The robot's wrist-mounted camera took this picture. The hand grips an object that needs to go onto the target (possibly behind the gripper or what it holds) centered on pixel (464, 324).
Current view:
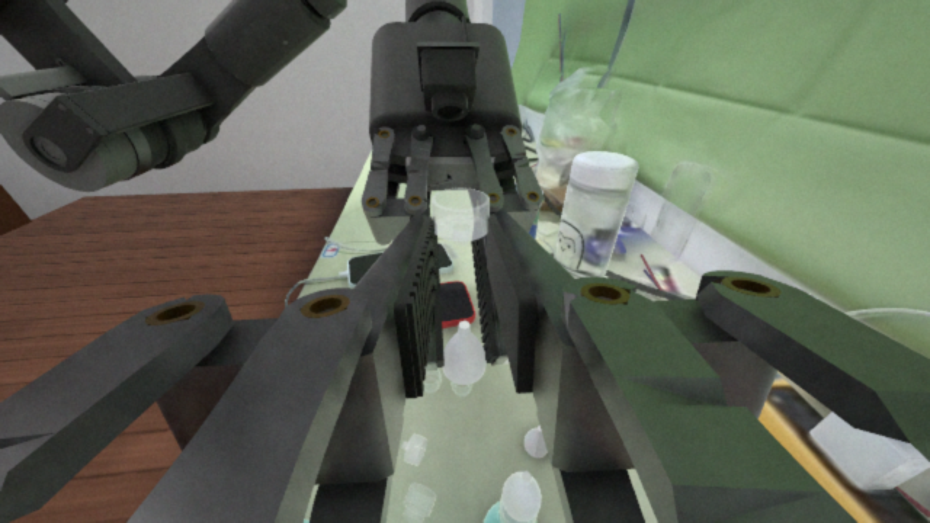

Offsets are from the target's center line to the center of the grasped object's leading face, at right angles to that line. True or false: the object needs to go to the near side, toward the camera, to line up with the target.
True

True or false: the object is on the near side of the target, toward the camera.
False

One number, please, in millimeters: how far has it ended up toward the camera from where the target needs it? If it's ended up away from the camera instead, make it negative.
-7.0 mm

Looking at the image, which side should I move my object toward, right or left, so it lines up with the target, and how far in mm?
Right, 1.4 mm

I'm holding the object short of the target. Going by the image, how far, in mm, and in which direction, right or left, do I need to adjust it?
1.4 mm, right
